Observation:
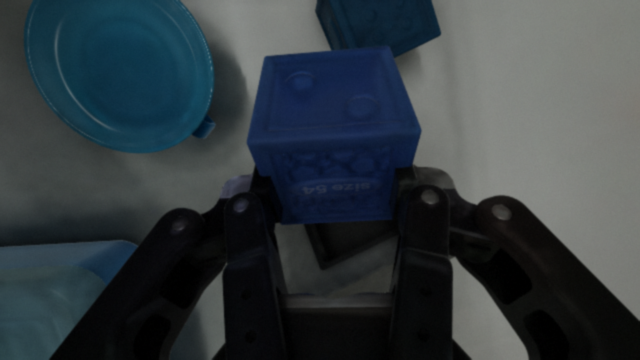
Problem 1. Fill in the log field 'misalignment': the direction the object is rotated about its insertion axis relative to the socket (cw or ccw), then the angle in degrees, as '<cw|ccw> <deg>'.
cw 19

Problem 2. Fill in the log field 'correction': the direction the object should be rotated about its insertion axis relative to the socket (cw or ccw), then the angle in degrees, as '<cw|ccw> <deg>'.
ccw 19

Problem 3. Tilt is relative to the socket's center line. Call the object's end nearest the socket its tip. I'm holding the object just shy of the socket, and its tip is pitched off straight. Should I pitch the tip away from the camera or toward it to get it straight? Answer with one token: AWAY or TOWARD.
TOWARD

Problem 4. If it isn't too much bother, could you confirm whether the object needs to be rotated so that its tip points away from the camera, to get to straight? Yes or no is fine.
No

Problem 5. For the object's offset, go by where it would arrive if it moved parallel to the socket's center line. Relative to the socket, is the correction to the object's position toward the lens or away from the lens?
Toward the lens

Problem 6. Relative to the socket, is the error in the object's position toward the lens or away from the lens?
Away from the lens

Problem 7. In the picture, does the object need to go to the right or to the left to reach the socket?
It needs to go to the right.

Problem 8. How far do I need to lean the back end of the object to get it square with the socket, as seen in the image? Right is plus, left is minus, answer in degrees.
-13°

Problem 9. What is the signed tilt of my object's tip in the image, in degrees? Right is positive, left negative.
-13°
